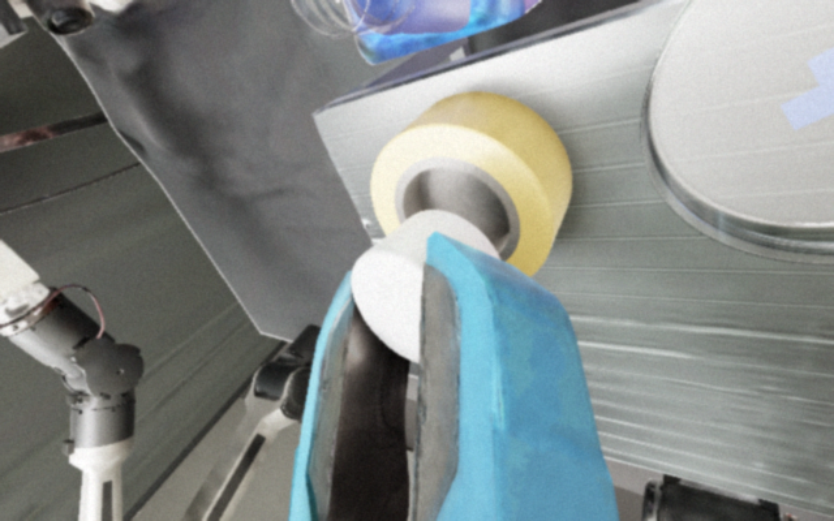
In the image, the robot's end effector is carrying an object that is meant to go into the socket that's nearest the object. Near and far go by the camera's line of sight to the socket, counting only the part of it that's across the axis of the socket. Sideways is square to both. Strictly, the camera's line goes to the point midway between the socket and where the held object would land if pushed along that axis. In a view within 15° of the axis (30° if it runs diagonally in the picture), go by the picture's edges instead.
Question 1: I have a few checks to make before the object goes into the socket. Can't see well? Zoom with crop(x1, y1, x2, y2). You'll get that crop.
crop(380, 60, 640, 320)
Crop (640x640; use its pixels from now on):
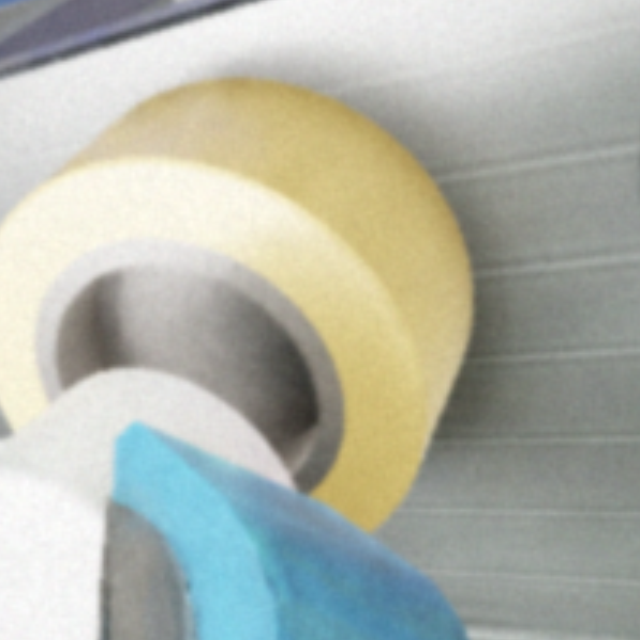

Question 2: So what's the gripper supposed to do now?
Swing the object's rear end 11° right and 2° to the far side, pivoting on its leading end. Shift the object 8.0 mm left and 5.2 mm to the far side. Then slide it straight in.
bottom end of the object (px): (168, 510)
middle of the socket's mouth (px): (180, 391)
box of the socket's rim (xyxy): [55, 263, 317, 500]
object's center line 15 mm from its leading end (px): (101, 571)
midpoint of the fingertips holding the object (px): (102, 492)
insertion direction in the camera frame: [0.45, -0.62, 0.65]
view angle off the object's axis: 46°

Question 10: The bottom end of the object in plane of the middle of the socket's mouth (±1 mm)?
no
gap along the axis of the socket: 26.1 mm
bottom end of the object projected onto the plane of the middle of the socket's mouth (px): (239, 399)
